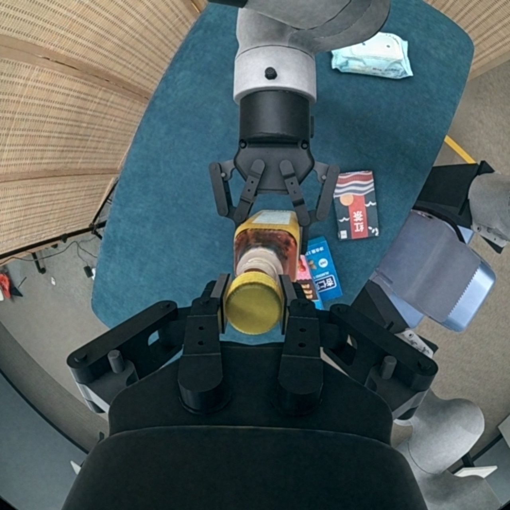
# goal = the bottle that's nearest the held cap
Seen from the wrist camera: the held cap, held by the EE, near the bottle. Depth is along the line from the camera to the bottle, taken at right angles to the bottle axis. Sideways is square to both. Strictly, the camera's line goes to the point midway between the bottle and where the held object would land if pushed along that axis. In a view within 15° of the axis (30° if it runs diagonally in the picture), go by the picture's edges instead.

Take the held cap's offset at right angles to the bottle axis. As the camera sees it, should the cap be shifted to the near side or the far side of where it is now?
the near side

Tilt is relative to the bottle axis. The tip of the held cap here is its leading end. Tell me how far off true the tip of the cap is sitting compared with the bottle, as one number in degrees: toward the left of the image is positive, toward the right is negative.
7.3°

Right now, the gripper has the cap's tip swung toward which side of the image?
Left

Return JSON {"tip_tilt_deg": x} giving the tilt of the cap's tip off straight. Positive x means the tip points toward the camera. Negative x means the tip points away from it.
{"tip_tilt_deg": -5.3}

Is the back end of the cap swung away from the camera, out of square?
No

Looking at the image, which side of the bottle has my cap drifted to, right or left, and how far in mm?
Right, 2.2 mm
